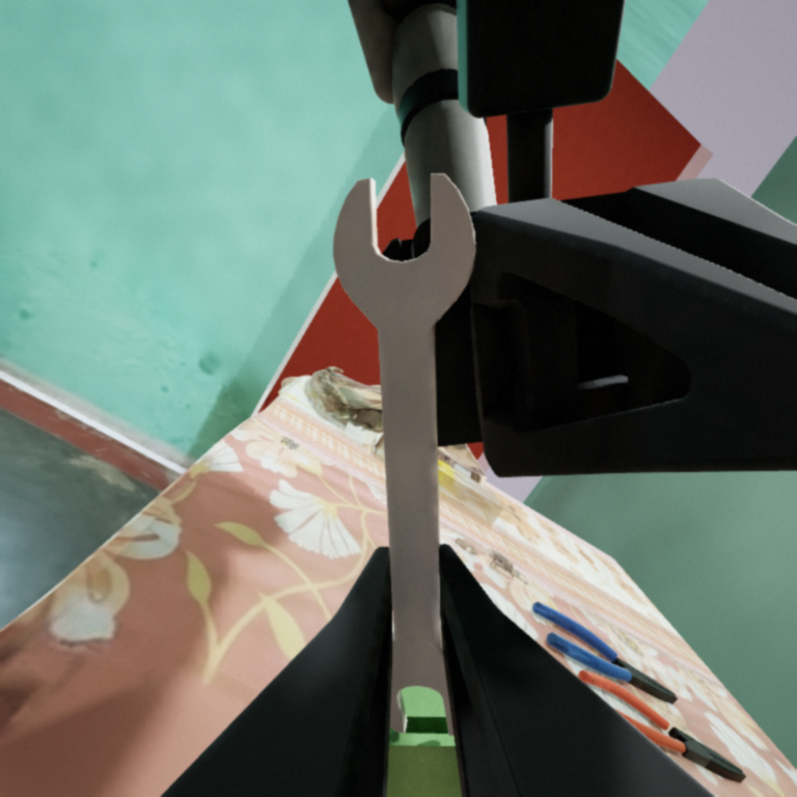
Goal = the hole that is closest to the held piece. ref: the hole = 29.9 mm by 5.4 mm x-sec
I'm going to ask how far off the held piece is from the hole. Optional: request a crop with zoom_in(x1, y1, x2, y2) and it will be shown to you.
zoom_in(240, 350, 680, 790)
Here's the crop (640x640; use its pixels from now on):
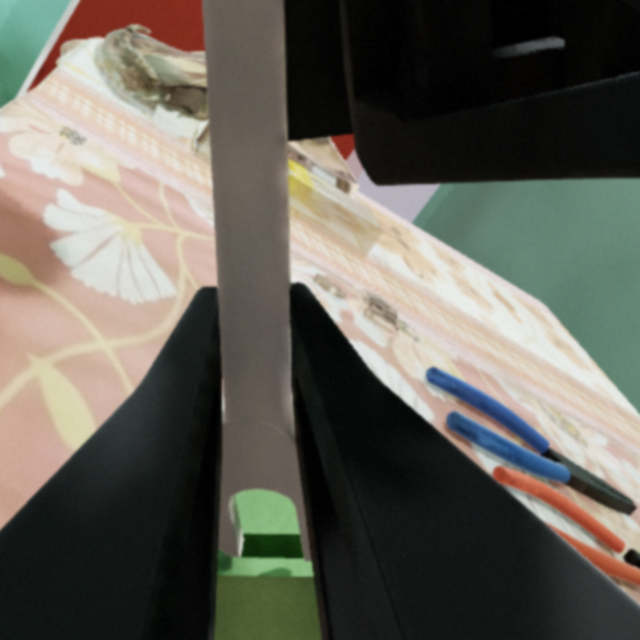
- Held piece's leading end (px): [264, 551]
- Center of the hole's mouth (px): [312, 546]
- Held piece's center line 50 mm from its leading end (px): [252, 320]
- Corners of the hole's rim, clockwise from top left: [236, 533], [386, 535], [392, 559], [236, 557]
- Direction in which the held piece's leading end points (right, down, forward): [0.05, 0.97, 0.24]
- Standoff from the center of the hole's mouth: 2.2 mm
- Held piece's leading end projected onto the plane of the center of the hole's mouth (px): [264, 561]
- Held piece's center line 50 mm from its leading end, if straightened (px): [268, 305]
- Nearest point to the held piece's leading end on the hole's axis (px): [313, 536]
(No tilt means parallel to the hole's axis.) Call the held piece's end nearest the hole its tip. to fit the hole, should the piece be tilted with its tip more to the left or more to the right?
left
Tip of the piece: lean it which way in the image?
Left
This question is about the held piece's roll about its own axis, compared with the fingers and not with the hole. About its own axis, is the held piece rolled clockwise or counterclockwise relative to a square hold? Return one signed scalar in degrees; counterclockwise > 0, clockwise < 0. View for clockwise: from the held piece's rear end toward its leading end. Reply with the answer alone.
-11
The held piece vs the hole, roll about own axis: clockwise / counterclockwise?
Clockwise
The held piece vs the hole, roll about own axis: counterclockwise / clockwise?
Clockwise
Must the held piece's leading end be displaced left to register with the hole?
No
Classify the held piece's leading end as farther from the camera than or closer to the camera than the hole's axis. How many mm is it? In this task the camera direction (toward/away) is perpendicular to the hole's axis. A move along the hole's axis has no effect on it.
Closer, 4.3 mm
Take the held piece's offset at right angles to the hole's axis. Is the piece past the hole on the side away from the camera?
No
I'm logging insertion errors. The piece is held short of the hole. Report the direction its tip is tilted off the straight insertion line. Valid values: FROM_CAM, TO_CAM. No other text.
FROM_CAM
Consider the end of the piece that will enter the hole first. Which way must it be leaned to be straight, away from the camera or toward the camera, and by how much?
Toward the camera, 6°
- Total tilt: 6 deg
